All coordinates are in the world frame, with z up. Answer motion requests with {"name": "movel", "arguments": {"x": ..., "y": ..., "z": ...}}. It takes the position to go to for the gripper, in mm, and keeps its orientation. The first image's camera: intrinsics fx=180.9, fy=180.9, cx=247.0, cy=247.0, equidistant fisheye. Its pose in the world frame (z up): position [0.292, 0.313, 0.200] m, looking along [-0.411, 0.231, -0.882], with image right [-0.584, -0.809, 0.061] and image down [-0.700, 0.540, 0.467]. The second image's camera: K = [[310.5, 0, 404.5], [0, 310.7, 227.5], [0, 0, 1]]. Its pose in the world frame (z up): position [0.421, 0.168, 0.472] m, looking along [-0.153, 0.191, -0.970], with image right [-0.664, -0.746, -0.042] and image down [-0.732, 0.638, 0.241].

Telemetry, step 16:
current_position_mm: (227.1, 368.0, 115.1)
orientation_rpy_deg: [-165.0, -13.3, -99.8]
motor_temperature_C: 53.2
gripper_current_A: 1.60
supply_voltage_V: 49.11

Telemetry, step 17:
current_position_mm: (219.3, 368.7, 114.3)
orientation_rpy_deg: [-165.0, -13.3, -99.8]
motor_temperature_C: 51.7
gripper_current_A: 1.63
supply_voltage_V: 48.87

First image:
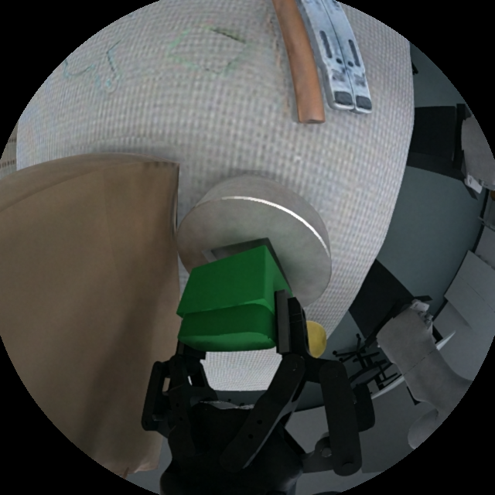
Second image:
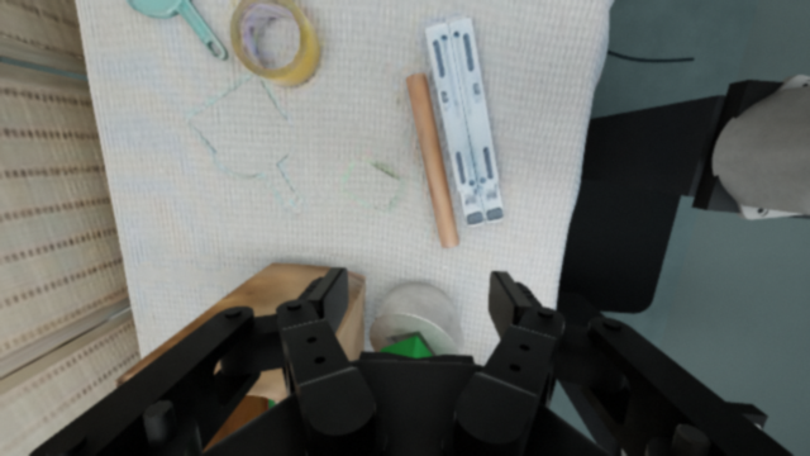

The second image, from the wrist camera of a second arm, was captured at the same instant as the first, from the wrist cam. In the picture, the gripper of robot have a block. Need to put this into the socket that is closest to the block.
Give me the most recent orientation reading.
[-165.0, -13.3, -99.8]

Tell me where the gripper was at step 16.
(227.1, 368.0, 115.1)

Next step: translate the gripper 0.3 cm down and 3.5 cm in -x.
{"name": "movel", "arguments": {"x": 184.3, "y": 368.7, "z": 111.3}}
